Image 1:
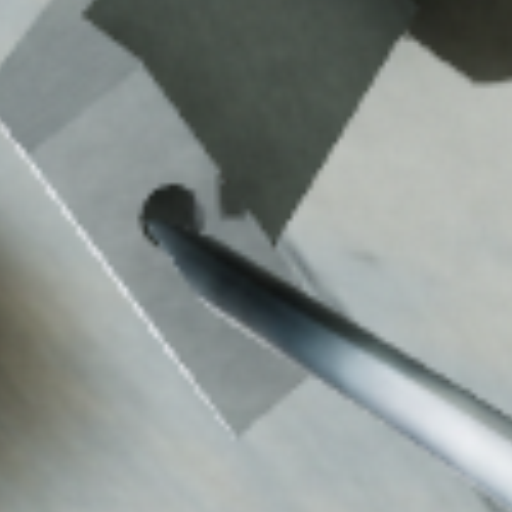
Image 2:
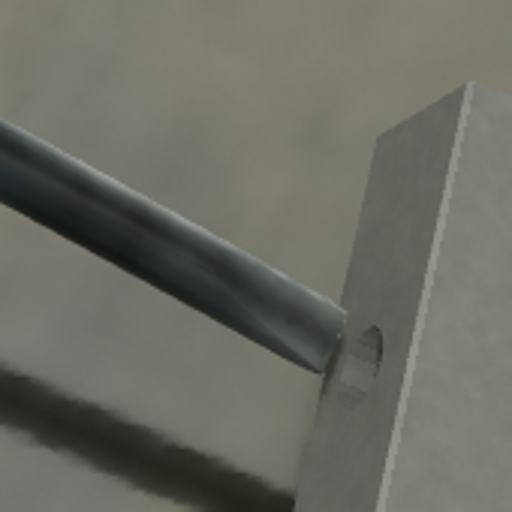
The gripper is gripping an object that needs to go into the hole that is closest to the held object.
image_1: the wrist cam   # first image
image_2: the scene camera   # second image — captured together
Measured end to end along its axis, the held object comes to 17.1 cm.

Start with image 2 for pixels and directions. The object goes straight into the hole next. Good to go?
No. Swing the object's tail end 7° toward the bottom of the picture and 13° to the near side, pivoting on its leading end. Shift the object 1 mm toward the bottom of the picture and 2 mm to the far side. Then guide it straight in.
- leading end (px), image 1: (163, 240)
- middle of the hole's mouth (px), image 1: (173, 218)
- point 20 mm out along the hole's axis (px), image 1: (220, 266)
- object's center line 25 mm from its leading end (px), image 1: (285, 319)
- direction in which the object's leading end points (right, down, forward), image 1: [-0.51, -0.07, 0.86]
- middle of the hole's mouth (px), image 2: (361, 368)
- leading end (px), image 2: (335, 344)
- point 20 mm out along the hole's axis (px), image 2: (135, 274)
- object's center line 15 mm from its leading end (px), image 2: (166, 248)
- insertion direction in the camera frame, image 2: [0.88, 0.39, 0.28]
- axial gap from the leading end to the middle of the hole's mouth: 4 mm
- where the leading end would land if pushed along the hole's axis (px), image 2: (374, 361)
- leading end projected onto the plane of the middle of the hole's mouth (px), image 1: (156, 231)
